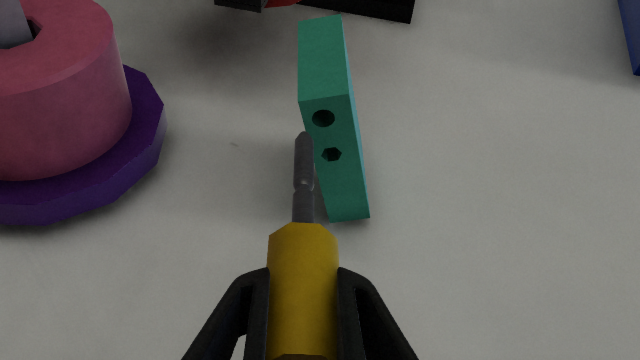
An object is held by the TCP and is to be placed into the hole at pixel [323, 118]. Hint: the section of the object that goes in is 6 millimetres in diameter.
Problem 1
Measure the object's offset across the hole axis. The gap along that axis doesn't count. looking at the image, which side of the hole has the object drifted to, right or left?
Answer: left

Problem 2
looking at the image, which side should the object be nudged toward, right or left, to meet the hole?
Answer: right

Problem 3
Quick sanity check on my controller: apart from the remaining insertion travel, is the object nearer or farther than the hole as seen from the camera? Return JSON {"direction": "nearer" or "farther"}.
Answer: {"direction": "nearer"}

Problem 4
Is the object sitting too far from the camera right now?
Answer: No

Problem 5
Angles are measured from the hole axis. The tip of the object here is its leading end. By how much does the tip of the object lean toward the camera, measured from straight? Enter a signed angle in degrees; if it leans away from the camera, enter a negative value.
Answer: -7°
